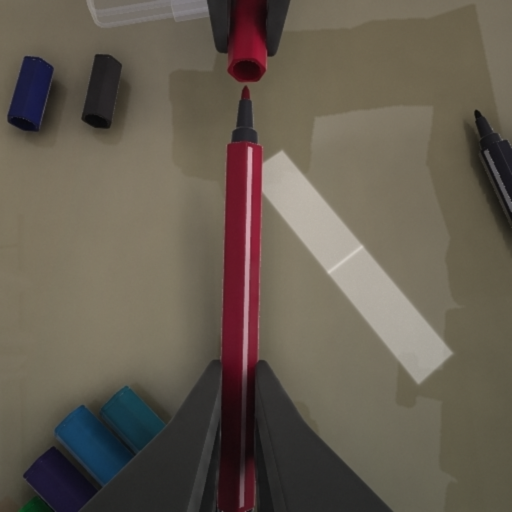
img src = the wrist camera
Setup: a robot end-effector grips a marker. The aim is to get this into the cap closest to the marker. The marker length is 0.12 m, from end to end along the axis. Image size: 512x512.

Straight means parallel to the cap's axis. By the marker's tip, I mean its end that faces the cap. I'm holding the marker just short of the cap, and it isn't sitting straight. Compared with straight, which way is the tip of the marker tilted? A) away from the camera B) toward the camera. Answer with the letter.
B

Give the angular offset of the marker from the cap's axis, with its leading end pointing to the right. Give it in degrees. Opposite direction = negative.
-1.1

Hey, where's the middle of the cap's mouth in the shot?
(246, 71)

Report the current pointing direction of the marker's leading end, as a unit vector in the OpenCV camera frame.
[0.02, -1.00, 0.03]

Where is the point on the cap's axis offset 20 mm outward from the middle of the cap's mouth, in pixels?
(244, 132)

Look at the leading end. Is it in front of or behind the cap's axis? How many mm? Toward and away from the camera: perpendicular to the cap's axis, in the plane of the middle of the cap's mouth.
3.9 mm in front

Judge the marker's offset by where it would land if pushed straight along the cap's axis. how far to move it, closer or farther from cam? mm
farther, 3.9 mm

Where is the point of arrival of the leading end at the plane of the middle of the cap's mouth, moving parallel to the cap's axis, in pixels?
(246, 61)

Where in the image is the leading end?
(245, 85)

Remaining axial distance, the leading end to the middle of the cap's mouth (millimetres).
7.7 mm

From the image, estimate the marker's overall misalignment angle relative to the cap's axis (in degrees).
11.0
